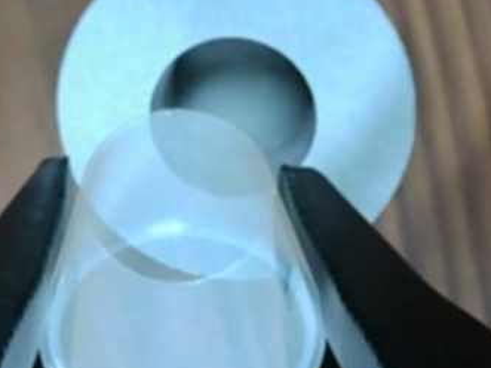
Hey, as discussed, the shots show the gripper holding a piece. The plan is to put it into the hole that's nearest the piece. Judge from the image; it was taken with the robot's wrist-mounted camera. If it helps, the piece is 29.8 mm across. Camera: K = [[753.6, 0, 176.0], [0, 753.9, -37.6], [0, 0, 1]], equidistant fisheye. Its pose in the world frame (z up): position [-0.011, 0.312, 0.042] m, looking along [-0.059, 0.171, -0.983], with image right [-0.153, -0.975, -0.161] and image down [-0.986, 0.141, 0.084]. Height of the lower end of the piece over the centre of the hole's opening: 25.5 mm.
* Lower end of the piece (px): (177, 201)
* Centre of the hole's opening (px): (232, 119)
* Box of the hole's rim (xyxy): [149, 36, 316, 197]
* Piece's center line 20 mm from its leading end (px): (179, 258)
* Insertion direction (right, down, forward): [0.16, -0.08, 0.98]
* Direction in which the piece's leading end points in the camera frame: [-0.01, -0.07, 1.00]
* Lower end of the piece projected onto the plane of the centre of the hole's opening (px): (199, 148)
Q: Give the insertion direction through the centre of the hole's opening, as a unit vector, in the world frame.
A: [0.00, 0.00, -1.00]
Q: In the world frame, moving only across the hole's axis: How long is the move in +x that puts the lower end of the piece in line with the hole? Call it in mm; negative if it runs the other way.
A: 4.9
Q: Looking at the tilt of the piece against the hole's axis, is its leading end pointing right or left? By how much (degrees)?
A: 9 degrees left
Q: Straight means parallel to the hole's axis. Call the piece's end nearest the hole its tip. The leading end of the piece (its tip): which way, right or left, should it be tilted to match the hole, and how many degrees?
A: Right, 9°
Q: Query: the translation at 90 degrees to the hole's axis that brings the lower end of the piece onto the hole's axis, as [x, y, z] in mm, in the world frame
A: [4.9, -6.8, 0.0]
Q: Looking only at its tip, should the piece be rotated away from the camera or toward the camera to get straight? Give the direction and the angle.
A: Toward the camera, 4°
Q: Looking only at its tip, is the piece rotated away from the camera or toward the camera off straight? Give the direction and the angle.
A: Away from the camera, 4°
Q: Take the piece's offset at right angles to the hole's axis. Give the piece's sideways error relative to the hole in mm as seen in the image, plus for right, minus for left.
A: -3.8 mm
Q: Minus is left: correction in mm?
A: 3.8 mm
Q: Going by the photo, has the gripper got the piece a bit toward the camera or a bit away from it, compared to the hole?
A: A bit away from the camera, 7.4 mm.
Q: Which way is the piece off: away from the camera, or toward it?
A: away
